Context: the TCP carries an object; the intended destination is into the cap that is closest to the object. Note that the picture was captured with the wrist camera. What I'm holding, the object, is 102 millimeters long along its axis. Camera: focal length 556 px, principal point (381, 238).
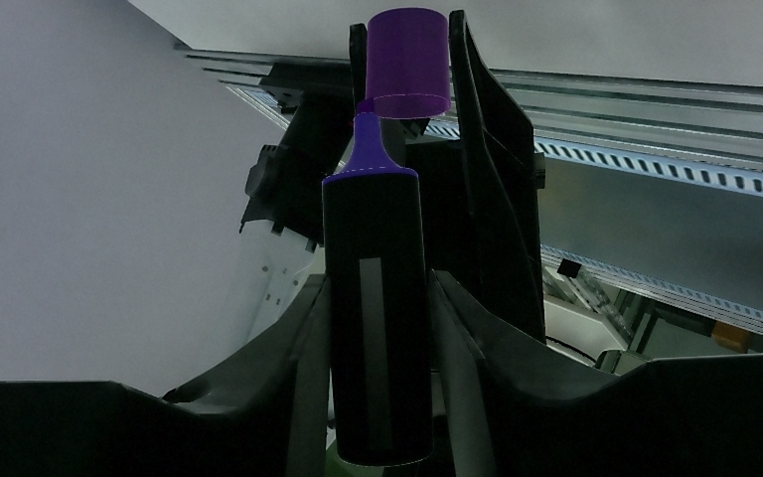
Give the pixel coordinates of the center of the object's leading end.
(365, 98)
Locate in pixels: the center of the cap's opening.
(407, 106)
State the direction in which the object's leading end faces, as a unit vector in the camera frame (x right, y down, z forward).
[-0.06, -0.96, 0.27]
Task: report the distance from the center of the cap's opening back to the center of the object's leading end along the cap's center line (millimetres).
2.2
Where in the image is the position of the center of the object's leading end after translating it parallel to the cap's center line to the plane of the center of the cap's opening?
(365, 91)
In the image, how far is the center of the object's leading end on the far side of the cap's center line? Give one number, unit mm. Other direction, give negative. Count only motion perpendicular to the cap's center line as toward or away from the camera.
-9.1
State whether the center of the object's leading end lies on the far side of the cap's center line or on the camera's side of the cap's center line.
camera's side
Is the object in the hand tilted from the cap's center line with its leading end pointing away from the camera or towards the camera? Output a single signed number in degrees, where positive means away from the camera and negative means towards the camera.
0.6
